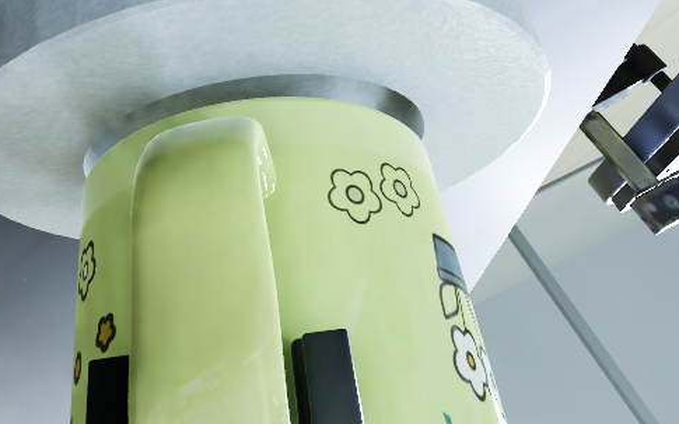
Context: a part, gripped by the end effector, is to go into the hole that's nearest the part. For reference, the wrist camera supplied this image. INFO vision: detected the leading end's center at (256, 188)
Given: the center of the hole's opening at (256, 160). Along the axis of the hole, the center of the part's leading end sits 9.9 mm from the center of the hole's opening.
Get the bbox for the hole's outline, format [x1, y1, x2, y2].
[84, 74, 424, 218]
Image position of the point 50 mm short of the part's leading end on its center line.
(282, 408)
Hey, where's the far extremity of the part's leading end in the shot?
(265, 250)
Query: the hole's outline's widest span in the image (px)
343 px
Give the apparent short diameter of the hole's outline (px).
137 px
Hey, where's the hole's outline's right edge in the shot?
(423, 138)
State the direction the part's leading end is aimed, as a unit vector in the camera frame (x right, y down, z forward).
[-0.10, -0.82, 0.56]
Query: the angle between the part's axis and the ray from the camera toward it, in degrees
64°
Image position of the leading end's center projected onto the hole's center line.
(261, 196)
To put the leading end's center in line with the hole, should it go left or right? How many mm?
Right, 0.8 mm
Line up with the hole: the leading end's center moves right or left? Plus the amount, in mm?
Right, 0.8 mm
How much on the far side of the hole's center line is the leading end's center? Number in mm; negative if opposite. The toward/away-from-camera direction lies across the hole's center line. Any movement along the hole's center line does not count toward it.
-5.9
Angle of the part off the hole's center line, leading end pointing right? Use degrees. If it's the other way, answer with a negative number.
1
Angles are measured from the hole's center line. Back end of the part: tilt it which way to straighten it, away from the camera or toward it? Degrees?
Away from the camera, 5°
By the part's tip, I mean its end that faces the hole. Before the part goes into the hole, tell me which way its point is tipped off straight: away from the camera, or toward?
Away
